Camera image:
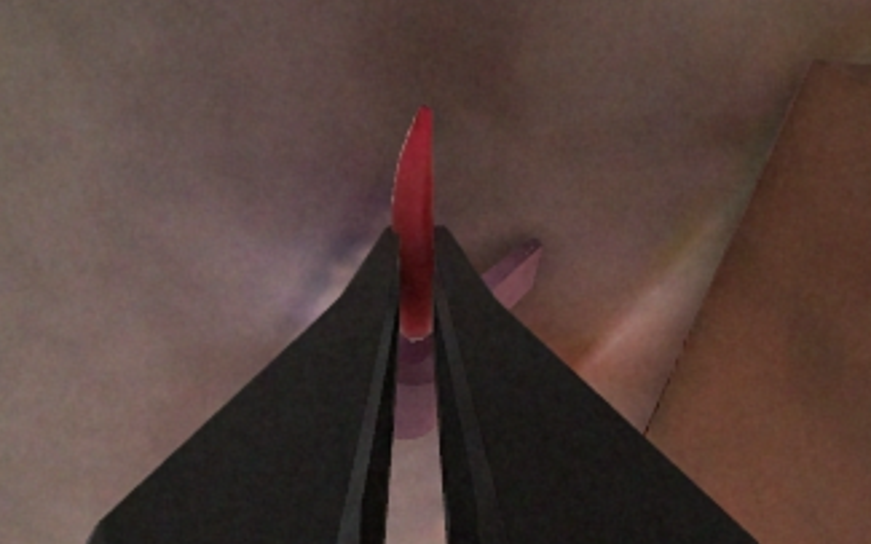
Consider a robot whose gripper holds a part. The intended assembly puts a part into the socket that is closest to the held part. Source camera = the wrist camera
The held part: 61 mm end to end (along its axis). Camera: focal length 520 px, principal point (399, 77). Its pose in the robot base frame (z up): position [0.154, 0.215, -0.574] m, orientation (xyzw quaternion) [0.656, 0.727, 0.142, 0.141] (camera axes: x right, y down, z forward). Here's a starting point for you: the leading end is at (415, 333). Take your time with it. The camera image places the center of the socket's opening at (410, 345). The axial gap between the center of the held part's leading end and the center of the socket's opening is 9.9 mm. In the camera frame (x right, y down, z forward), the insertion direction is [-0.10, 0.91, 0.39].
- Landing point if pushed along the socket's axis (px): (410, 363)
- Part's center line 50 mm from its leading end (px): (415, 154)
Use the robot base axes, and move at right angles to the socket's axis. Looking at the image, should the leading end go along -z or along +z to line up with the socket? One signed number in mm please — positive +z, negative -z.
-5.1
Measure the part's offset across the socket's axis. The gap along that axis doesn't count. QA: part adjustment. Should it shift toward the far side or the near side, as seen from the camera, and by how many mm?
Far side, 5.0 mm
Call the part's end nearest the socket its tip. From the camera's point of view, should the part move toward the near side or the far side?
Toward the far side.
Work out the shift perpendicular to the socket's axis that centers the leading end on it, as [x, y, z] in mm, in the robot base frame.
[0.0, -0.2, -5.1]
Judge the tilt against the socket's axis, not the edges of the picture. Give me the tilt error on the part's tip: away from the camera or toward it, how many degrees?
Away from the camera, 4°
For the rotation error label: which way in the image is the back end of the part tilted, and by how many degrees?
Left, 6°
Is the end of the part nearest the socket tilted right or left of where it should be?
right
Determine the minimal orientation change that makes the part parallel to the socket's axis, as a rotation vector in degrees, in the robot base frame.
[0, -3, -6]
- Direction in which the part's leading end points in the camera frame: [0.01, 0.90, 0.44]
